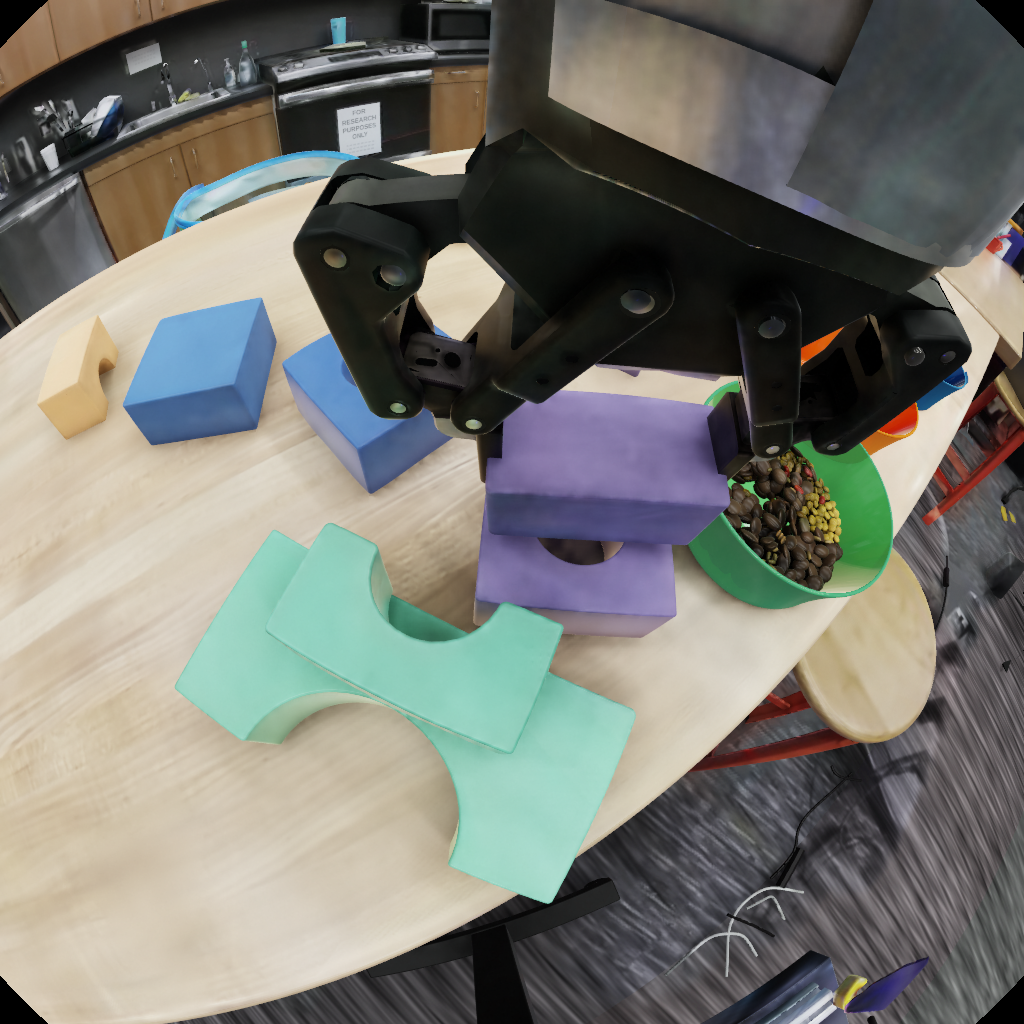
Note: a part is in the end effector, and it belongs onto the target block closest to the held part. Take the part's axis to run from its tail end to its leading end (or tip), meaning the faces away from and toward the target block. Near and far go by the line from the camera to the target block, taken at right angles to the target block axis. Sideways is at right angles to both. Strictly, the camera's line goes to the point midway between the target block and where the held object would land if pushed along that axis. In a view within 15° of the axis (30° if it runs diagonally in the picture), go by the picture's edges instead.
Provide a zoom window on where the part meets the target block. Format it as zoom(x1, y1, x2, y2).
zoom(380, 220, 790, 630)
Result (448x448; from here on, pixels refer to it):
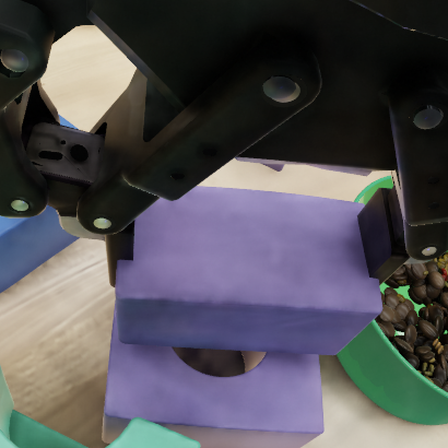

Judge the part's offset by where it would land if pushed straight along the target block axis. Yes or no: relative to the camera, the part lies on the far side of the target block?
Yes

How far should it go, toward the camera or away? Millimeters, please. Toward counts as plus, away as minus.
+6 mm
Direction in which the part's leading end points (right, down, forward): [-0.04, 0.39, 0.92]
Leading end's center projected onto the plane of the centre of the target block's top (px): (225, 312)

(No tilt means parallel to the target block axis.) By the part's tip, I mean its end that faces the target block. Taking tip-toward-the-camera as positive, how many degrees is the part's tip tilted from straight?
-6 degrees

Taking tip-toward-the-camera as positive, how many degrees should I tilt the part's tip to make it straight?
6 degrees
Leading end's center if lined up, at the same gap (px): (226, 312)
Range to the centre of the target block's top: 18.7 cm

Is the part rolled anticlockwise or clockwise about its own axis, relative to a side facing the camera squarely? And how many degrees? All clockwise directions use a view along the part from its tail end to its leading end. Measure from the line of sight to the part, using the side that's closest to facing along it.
Anticlockwise, 23°
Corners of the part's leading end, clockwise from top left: (125, 243), (328, 259), (338, 356), (117, 344)

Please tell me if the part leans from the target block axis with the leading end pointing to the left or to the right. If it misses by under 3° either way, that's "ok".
ok
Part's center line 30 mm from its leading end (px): (250, 255)
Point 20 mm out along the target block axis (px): (233, 297)
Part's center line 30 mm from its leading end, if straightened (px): (255, 247)
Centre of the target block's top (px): (219, 325)
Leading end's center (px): (231, 298)
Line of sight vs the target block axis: 31°
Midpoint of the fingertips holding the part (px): (235, 276)

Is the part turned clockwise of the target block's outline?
No.

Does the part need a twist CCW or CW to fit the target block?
It needs a 2° twist CW.
